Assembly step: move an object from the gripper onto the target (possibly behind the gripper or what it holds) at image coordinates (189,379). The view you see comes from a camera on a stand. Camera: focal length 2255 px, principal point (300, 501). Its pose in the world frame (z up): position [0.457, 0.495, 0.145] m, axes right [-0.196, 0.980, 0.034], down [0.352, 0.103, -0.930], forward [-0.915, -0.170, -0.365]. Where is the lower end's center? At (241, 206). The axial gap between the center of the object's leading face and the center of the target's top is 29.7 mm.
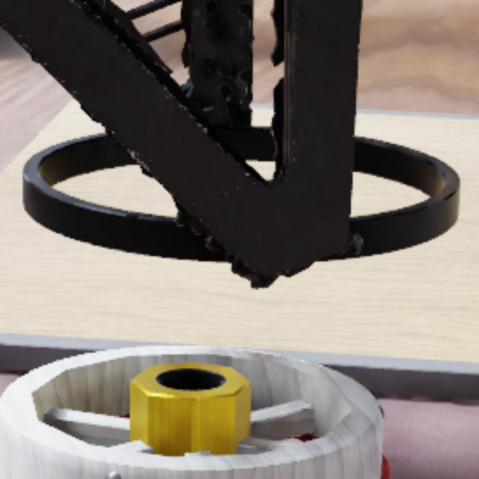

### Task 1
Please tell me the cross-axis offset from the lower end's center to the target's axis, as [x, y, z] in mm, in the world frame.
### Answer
[4.1, -7.3, 0.0]
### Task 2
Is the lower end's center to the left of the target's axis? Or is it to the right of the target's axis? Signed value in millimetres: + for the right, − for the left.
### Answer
8
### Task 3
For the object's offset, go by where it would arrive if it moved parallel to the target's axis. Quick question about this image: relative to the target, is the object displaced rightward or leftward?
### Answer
It's displaced rightward.
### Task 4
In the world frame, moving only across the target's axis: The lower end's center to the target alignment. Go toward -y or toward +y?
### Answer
-y
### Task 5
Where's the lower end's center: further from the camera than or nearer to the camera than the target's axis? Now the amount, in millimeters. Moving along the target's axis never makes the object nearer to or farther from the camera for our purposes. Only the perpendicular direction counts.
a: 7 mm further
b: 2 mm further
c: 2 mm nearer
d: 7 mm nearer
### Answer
b
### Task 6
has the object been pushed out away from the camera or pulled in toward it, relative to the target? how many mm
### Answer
pushed out away from the camera, 2 mm
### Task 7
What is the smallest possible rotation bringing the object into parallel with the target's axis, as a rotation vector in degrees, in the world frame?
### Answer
[0, 0, 0]
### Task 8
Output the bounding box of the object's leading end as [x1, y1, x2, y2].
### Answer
[23, 157, 457, 264]
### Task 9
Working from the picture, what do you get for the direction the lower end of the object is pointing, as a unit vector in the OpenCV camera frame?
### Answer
[-0.03, 0.93, 0.36]
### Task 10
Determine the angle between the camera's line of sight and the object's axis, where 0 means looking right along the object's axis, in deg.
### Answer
76.1°
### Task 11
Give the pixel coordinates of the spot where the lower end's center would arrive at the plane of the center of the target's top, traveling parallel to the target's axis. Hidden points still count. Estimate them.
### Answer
(237, 376)
